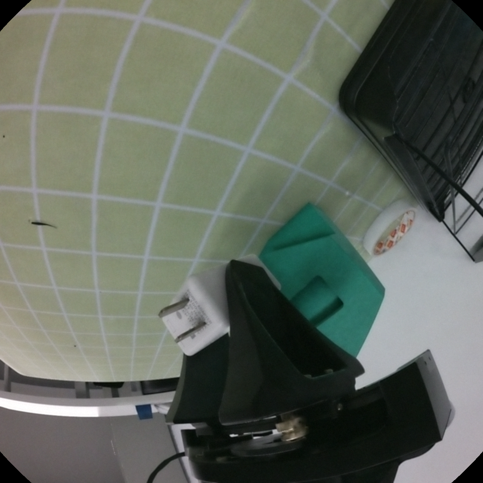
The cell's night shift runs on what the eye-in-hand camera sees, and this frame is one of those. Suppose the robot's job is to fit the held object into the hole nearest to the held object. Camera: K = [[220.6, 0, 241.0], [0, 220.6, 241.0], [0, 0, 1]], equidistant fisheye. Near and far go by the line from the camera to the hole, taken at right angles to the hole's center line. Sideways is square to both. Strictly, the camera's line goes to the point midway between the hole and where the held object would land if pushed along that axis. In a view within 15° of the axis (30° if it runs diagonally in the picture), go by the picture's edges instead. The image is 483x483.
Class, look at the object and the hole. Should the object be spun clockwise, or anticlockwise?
anticlockwise
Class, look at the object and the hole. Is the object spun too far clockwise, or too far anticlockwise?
clockwise
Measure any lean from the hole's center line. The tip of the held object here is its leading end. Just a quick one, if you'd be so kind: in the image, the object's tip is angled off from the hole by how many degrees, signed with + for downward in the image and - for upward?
-3°
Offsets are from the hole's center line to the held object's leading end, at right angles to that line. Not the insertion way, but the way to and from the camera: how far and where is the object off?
13.1 mm too far from the camera
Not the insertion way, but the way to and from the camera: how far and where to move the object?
13.1 mm closer to the camera
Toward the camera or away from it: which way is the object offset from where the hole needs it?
Away
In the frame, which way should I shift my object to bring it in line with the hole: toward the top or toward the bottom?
bottom
